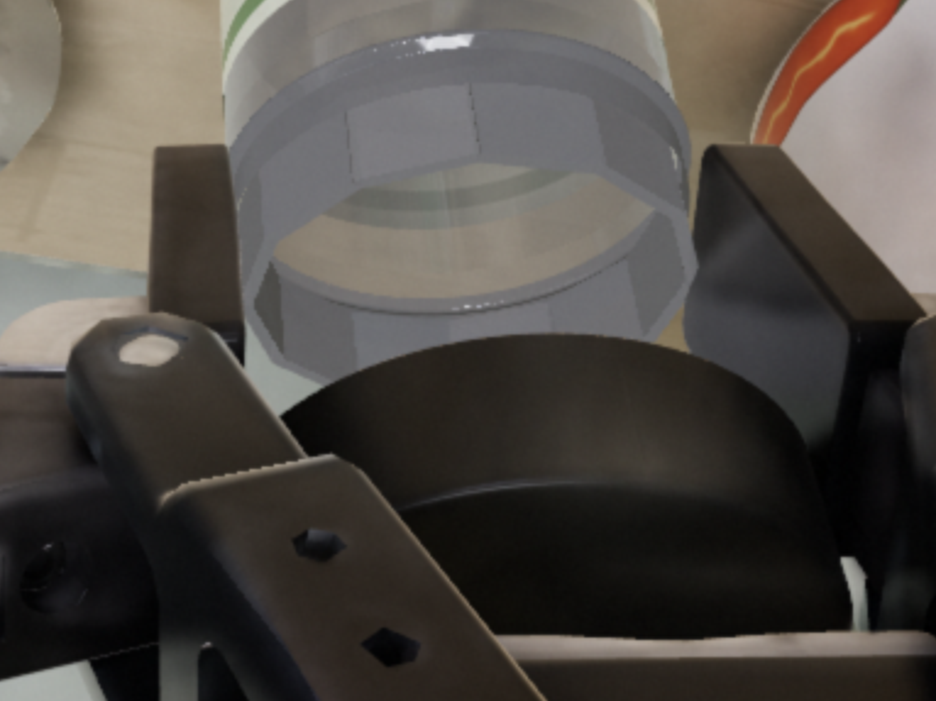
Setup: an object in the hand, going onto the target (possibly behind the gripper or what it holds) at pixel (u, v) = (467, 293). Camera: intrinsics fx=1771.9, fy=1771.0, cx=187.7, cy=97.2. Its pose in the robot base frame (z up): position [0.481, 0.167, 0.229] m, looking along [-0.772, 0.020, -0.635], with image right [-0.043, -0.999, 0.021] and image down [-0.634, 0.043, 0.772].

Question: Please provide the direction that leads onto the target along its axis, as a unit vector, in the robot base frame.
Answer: [0.00, 0.00, -1.00]
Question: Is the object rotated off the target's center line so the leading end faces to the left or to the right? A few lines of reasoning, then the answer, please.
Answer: Leading end at x=508, y=520
10 mm back along its center line: x=527, y=626
If it were straight, that would be at x=524, y=634
The difference has a component of 3.3 px to the right
At about 12.47 px/mm, that's 3.3 / 12.47 = 0.3 mm
Its back end leans asin(0.3 / 10) = 2° that way, so its leading end points to the left
So: left
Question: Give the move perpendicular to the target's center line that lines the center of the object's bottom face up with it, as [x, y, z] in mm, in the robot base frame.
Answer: [-5.9, -0.2, 0.0]
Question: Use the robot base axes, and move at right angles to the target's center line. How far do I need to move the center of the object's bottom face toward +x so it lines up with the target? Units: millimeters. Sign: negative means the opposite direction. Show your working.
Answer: Move to the right ≈ -0.7 mm, along [0.16, -0.99, 0.00]
Move away from the viewer ≈ 5.9 mm, along [-0.99, -0.16, 0.00]
x: -0.7 × 0.16 + 5.9 × -0.99 = -6.0 mm
So: -6.0
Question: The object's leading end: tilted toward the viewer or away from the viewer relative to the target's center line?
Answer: away
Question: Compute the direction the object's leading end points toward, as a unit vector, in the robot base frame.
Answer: [-0.13, 0.01, -0.99]
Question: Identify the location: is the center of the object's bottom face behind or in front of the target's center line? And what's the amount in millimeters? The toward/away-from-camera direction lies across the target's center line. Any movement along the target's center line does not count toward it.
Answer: 5.9 mm in front
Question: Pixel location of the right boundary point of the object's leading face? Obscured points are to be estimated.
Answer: x=812, y=480
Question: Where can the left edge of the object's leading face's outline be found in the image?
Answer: x=215, y=558
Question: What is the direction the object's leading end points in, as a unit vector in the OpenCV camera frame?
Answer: [-0.02, -0.68, 0.73]
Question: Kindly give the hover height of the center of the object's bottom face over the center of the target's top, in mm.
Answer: 26.7
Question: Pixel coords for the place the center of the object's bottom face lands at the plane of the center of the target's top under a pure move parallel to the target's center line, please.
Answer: x=470, y=259
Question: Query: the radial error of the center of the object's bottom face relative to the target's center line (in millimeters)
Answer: 5.9
